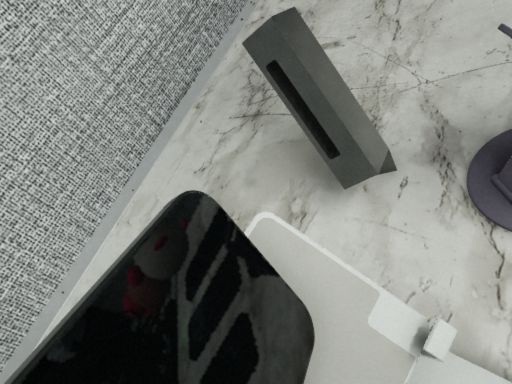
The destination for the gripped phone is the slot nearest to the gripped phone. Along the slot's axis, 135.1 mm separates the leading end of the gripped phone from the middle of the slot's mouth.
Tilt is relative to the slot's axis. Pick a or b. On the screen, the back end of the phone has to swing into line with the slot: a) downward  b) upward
b
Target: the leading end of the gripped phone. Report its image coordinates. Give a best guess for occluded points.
(255, 256)
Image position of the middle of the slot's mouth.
(303, 111)
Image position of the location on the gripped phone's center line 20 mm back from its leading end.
(234, 297)
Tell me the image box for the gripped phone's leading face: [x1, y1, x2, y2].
[194, 190, 312, 314]
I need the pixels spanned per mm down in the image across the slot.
1.5
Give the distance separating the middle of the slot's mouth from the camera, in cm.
26.7 cm
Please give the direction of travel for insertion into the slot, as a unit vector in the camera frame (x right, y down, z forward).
[0.41, -0.49, 0.77]
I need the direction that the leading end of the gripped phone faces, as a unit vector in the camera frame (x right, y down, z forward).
[0.34, -0.53, 0.77]
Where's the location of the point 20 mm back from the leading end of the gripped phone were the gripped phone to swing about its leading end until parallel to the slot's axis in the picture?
(229, 295)
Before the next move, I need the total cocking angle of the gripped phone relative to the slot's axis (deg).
5
